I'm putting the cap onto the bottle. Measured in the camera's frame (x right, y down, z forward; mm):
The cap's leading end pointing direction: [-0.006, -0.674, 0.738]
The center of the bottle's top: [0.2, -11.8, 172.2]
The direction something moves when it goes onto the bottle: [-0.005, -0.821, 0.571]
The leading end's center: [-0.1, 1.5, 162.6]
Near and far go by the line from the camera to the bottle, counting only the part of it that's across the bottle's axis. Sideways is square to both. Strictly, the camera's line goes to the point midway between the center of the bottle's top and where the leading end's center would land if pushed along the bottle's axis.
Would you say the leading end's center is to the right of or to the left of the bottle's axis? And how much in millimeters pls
0 mm
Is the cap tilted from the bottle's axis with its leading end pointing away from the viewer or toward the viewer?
Away
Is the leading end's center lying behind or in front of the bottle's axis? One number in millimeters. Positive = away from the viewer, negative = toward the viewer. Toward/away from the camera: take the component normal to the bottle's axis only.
0
